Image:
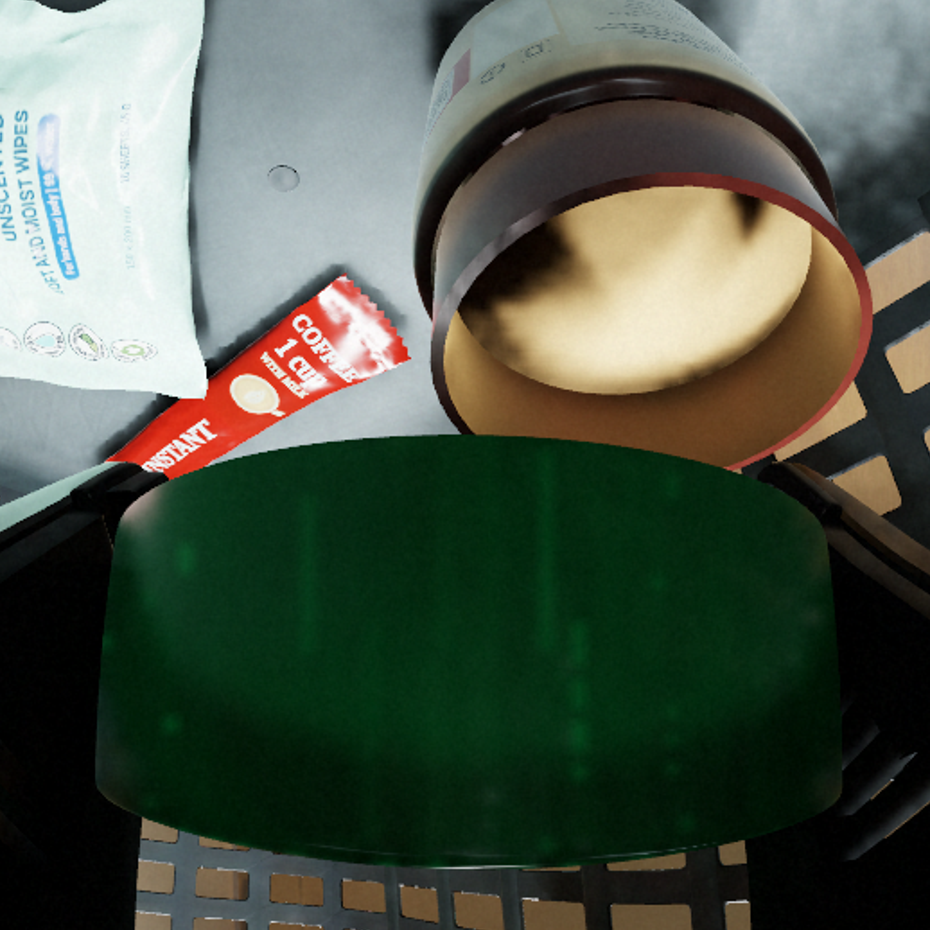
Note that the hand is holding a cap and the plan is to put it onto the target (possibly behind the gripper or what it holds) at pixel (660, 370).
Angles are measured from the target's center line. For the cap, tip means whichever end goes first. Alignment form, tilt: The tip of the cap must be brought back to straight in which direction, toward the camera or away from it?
The tip must be brought back 9° away from the camera.
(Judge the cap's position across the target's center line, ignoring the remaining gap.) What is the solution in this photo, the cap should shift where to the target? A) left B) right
B
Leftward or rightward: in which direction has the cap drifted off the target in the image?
Leftward
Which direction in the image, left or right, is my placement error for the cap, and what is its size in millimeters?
Left, 23.7 mm
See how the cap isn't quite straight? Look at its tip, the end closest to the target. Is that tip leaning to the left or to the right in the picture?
Right
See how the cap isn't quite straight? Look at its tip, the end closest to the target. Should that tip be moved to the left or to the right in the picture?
Left
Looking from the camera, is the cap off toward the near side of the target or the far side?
Near side
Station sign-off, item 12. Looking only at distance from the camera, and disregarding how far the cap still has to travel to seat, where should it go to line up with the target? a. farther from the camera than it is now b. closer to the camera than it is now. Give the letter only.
a
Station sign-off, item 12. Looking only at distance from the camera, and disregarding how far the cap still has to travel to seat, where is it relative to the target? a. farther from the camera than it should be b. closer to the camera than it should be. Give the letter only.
b
